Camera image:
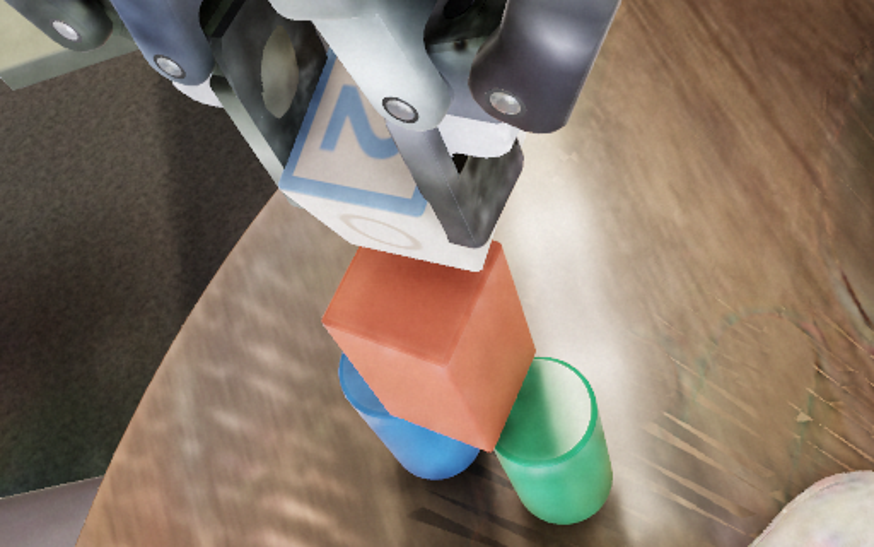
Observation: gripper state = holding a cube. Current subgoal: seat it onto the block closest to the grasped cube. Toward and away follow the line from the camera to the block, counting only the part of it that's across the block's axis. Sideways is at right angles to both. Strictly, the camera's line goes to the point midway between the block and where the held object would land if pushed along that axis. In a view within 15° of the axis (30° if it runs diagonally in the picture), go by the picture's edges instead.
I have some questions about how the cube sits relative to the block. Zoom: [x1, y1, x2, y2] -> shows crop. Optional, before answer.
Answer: [200, 0, 710, 510]
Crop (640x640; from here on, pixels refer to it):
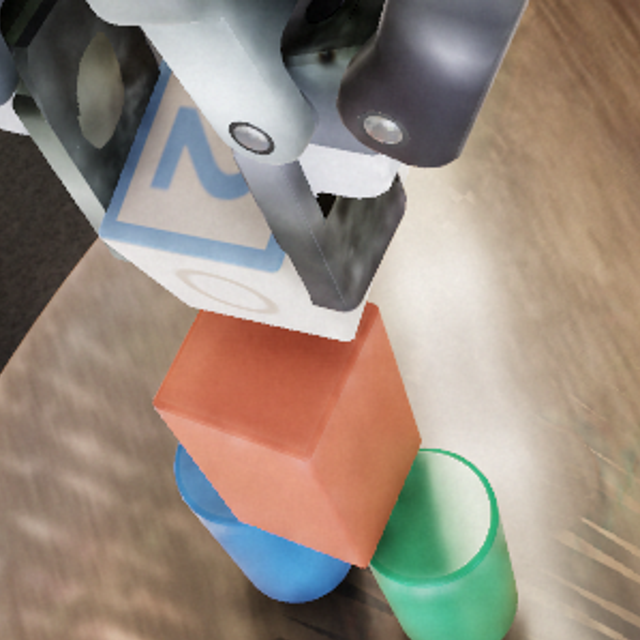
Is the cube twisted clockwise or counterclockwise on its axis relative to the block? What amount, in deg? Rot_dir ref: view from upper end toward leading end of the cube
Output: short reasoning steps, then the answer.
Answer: Across its leading end, its midline runs from (268, 325) to (328, 150)
Matched to the block, that would run from (264, 324) to (332, 151)
So it's rolled about 3° counterclockwise
=> 3° counterclockwise
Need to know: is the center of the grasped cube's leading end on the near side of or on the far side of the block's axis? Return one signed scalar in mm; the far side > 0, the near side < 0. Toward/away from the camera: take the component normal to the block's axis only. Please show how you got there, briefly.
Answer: Leading end at (298, 237), block at (264, 353)
Gap along the axis ≈ 13.0 mm
Pushed straight on, it lands at (314, 276)
Its miss has a component of 48.2 px to the far side
Scale that way ≈ 5.19 px/mm
Offset = 48.2 / 5.19 = 9.3 mm
=> +9.3
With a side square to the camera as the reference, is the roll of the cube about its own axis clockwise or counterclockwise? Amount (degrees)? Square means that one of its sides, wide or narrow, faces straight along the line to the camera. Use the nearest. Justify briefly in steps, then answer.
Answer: Across its leading end, its midline runs from (268, 325) to (328, 150)
Square to the camera, that would run from (231, 304) to (367, 169)
So it's rolled about 30° counterclockwise
=> 30° counterclockwise
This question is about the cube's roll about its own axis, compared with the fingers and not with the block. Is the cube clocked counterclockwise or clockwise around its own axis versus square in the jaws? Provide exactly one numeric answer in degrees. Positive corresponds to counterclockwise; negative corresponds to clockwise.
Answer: +1
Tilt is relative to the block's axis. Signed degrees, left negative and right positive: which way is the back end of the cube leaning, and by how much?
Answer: -12°
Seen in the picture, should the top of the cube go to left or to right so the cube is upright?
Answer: right
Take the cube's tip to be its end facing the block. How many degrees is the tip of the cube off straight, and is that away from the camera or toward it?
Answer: 2°, away from the camera
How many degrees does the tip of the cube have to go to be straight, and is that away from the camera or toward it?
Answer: 2°, toward the camera
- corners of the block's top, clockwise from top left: (224, 254), (381, 302), (307, 461), (147, 403)
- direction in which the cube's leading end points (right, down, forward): [0.38, 0.31, 0.87]
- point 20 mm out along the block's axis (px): (234, 295)
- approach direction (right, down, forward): [0.21, 0.44, 0.87]
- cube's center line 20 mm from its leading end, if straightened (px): (270, 167)
